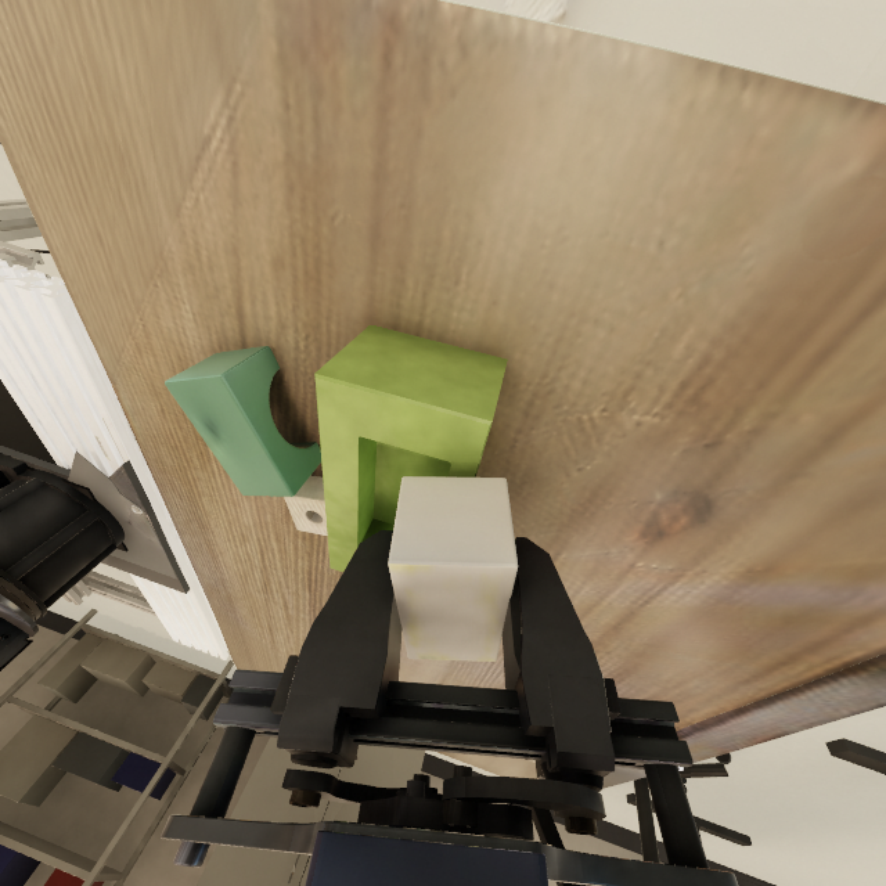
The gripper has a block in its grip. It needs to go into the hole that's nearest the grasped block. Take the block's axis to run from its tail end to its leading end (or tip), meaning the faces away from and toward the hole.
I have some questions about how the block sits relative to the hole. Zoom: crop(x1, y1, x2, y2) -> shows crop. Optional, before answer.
crop(270, 300, 660, 690)
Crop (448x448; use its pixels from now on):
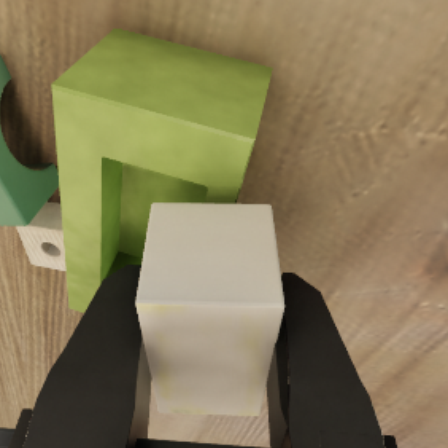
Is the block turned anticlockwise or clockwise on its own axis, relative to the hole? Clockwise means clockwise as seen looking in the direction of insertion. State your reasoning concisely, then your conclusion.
Across its leading end, its midline runs from (160,271) to (261,273)
Matched to the hole, that would run from (160,266) to (259,278)
So it's rolled about 9° anticlockwise
So: anticlockwise
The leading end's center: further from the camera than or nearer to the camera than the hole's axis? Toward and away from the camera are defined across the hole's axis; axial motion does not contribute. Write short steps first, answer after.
Leading end at (210,272), hole at (146,244)
Gap along the axis ≈ 6.1 mm
Pushed straight in, it lands at (214,257)
Its miss has a component of 11.9 px nearer to the camera
Scale that way ≈ 2.02 px/mm
Offset = 11.9 / 2.02 = 5.9 mm
So: nearer
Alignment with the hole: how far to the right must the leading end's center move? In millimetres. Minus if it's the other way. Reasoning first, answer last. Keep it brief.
Leading end at (210,272), hole at (146,244)
Gap along the axis ≈ 6.1 mm
Pushed straight in, it lands at (214,257)
Its miss has a component of 69.1 px to the right
Scale that way ≈ 3.16 px/mm
Offset = 69.1 / 3.16 = 21.9 mm
So: -21.9
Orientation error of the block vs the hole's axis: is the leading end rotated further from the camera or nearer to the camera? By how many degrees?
nearer, 1°
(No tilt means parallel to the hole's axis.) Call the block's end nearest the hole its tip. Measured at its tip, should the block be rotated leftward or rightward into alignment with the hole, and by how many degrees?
Rightward, 13°
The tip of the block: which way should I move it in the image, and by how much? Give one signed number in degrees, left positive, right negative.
-13°
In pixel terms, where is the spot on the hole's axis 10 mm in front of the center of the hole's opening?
(134,268)
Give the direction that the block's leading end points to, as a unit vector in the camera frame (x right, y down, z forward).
[0.03, -0.66, 0.75]
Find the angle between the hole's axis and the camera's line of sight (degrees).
52°
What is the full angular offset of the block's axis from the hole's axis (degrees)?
13°
